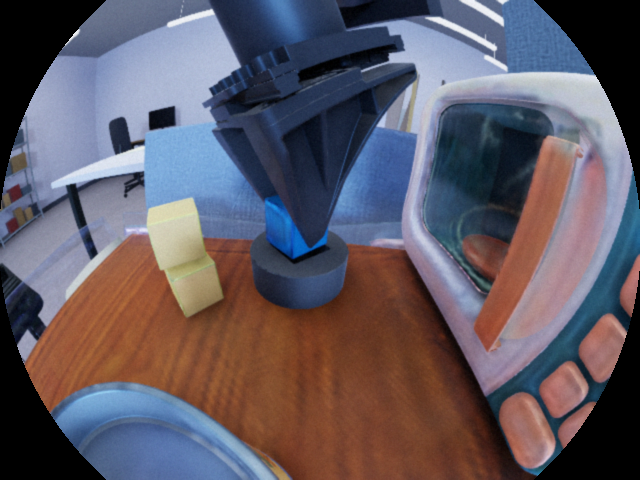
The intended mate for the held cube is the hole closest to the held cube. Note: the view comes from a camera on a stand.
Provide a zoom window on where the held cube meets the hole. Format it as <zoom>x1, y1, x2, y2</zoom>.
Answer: <zoom>230, 190, 360, 320</zoom>
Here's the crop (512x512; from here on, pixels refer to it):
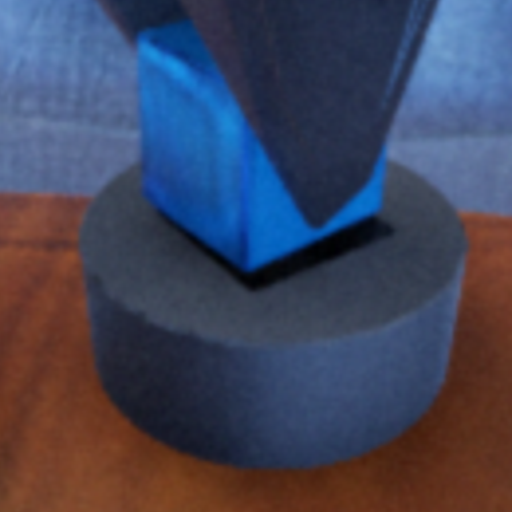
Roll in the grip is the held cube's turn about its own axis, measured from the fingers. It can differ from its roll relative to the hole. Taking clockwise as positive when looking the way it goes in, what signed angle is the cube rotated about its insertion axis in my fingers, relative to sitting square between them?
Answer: -5.2°
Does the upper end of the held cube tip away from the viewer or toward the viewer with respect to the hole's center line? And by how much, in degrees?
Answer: 0.0 degrees
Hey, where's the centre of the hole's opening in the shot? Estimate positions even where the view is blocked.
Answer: (273, 219)
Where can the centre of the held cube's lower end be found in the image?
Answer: (260, 204)
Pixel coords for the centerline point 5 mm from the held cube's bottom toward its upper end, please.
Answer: (260, 178)
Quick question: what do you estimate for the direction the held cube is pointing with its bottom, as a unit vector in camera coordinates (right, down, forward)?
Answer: [-0.07, 0.86, 0.50]
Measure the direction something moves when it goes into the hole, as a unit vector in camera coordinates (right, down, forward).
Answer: [-0.07, 0.86, 0.50]
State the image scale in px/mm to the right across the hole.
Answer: 5.9
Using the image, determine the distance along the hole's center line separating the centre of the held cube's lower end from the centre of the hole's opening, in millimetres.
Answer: 3
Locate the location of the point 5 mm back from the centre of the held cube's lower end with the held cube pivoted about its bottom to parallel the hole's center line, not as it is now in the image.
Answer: (260, 178)
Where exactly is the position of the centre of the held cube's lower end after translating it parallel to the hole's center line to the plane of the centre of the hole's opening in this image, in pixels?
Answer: (260, 218)
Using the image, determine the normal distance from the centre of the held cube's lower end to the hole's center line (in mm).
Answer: 2
